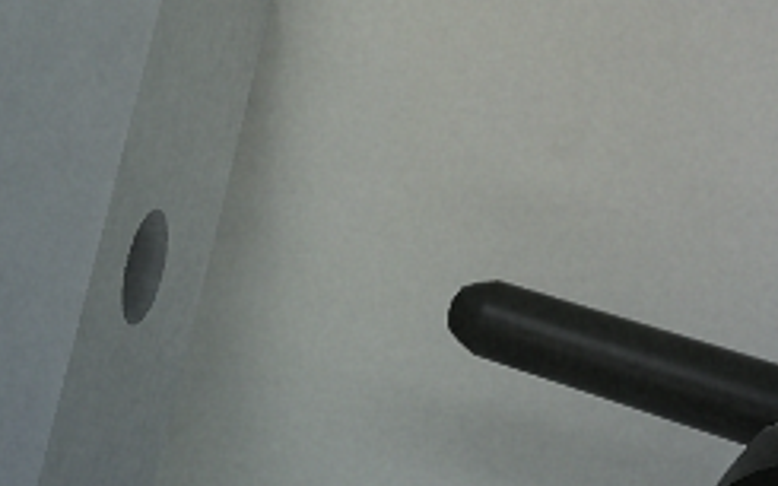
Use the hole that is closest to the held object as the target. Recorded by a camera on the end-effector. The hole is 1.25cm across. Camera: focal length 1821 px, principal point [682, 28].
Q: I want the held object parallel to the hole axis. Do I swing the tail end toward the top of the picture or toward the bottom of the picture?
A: up
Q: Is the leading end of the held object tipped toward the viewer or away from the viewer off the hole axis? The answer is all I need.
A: toward
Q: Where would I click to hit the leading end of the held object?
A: [450, 306]
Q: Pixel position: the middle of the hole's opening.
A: [145, 266]
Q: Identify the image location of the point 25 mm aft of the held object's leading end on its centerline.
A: [675, 377]
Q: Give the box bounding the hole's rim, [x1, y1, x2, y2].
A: [121, 208, 167, 325]
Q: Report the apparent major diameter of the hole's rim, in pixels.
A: 120 px
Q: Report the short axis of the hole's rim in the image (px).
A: 38 px
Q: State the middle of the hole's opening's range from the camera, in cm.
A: 20.4 cm
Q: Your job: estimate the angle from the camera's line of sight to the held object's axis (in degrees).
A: 85.8°
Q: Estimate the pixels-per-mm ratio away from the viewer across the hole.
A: 3.0
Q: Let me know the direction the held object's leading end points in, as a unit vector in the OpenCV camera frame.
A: [-0.95, -0.30, 0.00]
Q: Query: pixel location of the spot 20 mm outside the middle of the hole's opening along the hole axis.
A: [328, 299]
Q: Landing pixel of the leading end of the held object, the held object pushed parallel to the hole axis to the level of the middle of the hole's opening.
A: [148, 251]
